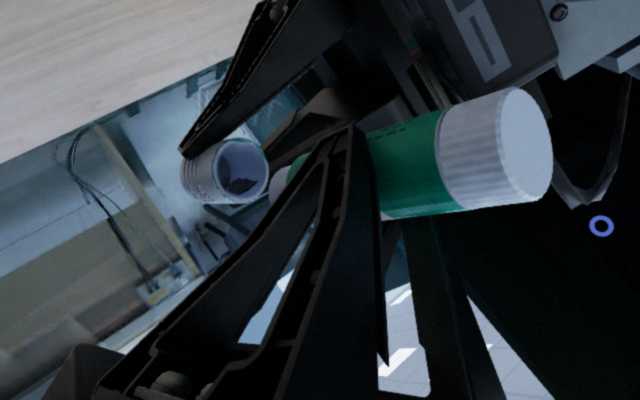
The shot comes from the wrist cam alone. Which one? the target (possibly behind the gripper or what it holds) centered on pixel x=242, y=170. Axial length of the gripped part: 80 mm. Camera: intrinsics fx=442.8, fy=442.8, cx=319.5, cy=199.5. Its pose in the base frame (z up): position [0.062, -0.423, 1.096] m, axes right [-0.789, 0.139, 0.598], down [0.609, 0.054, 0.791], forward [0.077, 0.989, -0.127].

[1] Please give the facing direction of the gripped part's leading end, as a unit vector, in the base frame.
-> [0.64, 0.67, -0.38]
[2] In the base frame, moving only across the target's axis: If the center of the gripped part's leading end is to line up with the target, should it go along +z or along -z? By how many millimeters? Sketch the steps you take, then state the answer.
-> Move down in the image ≈ -10.0 mm, along [0.56, 0.11, 0.82]
Move farther from the camera ≈ -3.5 mm, along [-0.59, 0.75, 0.31]
z: -10.0 × 0.82 + -3.5 × 0.31 = -9.3 mm
So: 9.3 mm -z
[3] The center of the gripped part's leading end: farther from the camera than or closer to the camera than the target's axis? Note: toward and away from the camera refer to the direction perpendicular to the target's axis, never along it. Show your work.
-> Leading end at (293, 195), target at (242, 170)
Gap along the axis ≈ 25.7 mm
Pushed straight in, it lands at (252, 196)
Its miss has a component of 8.1 px farther from the camera
Scale that way ≈ 2.28 px/mm
Offset = 8.1 / 2.28 = 3.6 mm
So: Farther
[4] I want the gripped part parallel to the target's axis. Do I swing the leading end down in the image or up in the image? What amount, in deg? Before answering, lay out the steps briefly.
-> Leading end at (293, 195)
50 mm back along its center line: (411, 169)
If it were straight, that would be at (413, 193)
The difference has a component of 24.3 px up in the image
At about 3.97 px/mm, that's 24.3 / 3.97 = 6.1 mm
Its back end leans asin(6.1 / 50) = 7° that way, so its leading end points down in the image
So: 7 degrees up
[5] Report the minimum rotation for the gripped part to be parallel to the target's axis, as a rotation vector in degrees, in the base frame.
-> [-4, 5, 2]
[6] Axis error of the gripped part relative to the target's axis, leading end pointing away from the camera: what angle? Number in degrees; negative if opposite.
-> 0
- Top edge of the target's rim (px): (240, 141)
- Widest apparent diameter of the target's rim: 57 px
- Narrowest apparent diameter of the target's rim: 49 px
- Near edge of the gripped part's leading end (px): (268, 197)
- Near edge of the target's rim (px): (216, 171)
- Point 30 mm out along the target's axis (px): (290, 165)
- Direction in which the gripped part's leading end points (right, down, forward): [-0.64, 0.13, 0.76]
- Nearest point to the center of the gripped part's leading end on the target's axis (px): (282, 166)
